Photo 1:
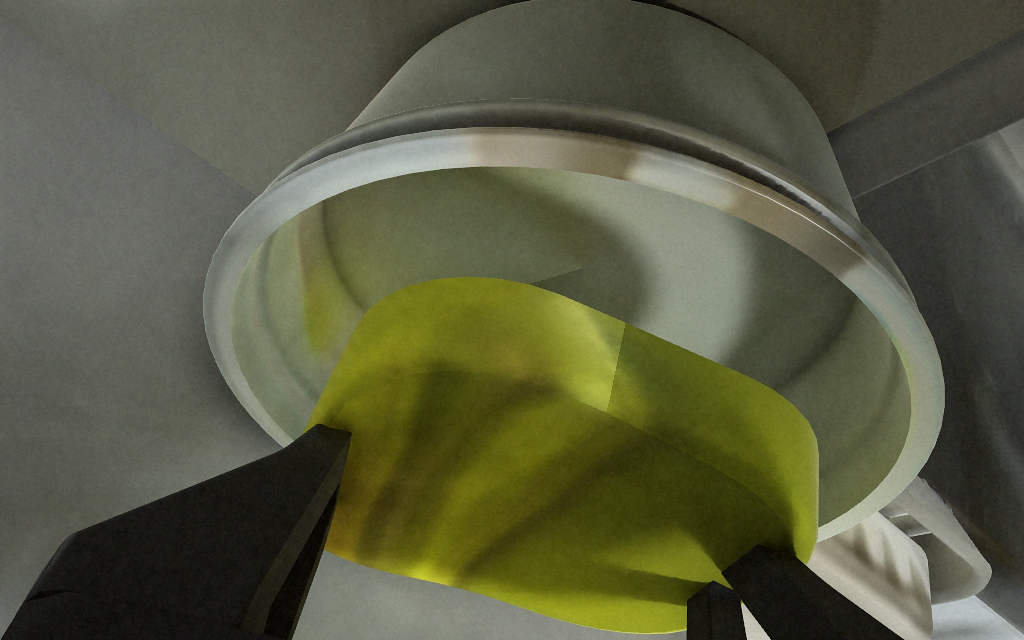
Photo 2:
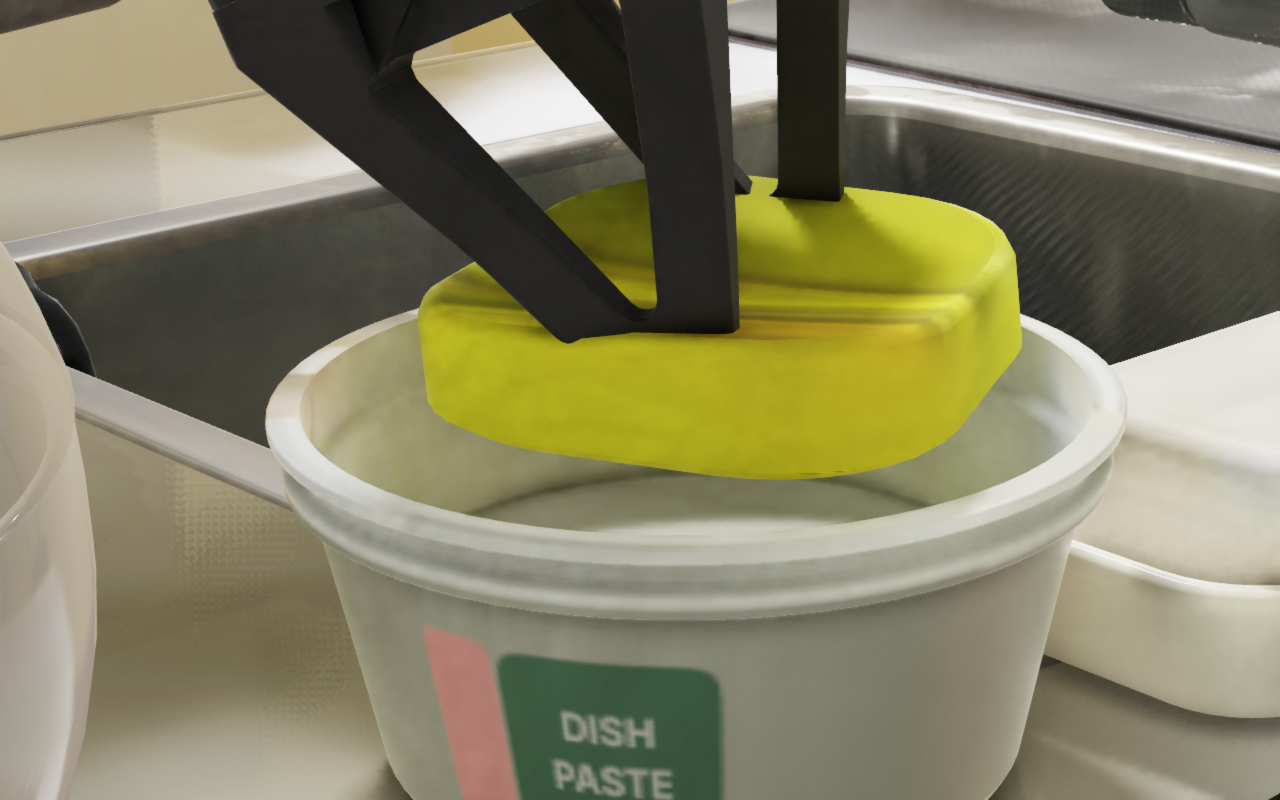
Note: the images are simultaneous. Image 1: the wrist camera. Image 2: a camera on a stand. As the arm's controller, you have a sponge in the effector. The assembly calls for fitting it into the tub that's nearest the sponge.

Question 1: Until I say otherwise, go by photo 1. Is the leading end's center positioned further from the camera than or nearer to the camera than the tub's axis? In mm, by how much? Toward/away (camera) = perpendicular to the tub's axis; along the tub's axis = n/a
further, 6.1 mm
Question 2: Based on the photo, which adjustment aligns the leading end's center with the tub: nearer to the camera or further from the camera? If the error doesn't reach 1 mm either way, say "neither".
nearer
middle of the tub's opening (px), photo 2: (696, 392)
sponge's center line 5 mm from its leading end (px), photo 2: (736, 347)
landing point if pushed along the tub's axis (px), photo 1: (549, 428)
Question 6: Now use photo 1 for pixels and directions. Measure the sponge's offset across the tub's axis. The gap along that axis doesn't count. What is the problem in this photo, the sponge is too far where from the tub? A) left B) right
A
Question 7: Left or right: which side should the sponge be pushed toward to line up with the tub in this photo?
right
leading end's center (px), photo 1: (548, 439)
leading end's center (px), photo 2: (736, 379)
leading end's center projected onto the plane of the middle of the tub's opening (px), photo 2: (736, 394)
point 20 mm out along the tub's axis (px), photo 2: (696, 264)
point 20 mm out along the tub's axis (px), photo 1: (541, 512)
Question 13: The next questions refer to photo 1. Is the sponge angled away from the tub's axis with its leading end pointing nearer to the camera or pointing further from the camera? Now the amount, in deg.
further, 1°
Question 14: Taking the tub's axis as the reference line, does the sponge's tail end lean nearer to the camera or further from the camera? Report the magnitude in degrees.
nearer, 1°
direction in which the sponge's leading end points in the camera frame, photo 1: [0.17, -0.77, 0.62]
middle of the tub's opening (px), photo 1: (556, 412)
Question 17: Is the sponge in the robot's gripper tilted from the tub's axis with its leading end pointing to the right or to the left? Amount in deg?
right, 1°
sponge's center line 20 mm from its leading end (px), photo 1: (531, 538)
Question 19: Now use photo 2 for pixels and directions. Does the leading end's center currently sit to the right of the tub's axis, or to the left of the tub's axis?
right
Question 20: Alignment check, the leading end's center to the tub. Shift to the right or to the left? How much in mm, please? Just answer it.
left, 6.1 mm
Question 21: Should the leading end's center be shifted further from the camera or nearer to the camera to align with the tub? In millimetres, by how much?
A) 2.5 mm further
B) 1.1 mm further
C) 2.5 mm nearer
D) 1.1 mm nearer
B
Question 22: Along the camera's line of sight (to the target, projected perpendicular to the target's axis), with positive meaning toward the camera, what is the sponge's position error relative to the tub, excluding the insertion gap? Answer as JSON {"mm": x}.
{"mm": 1.1}
